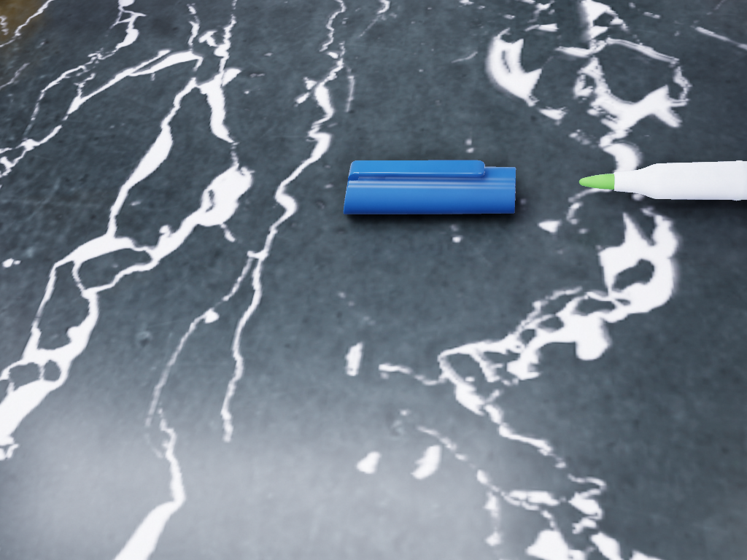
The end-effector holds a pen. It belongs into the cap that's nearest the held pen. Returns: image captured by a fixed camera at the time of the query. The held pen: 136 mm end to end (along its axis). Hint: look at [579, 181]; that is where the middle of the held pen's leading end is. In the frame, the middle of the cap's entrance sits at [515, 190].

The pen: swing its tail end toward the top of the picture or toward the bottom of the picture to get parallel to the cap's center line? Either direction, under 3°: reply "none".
none
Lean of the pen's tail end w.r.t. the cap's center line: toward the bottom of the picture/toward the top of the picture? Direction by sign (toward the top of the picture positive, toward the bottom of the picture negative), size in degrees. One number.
1
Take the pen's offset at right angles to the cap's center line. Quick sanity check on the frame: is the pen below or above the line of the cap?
Above
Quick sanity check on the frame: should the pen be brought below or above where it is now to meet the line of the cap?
Below
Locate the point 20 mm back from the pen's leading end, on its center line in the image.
[671, 181]
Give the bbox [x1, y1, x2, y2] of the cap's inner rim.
[514, 170, 515, 210]
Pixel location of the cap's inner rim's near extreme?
[515, 190]
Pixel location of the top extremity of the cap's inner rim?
[515, 170]
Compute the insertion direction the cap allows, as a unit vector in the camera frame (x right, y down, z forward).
[-0.98, -0.02, 0.18]
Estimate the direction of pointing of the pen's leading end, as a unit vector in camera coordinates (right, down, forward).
[-0.98, -0.01, 0.17]
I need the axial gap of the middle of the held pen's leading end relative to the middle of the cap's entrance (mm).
14.3 mm
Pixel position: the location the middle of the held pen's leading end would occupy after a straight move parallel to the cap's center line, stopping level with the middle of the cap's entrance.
[515, 182]
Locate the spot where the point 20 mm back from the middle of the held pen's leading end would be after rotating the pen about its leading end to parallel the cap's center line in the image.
[671, 181]
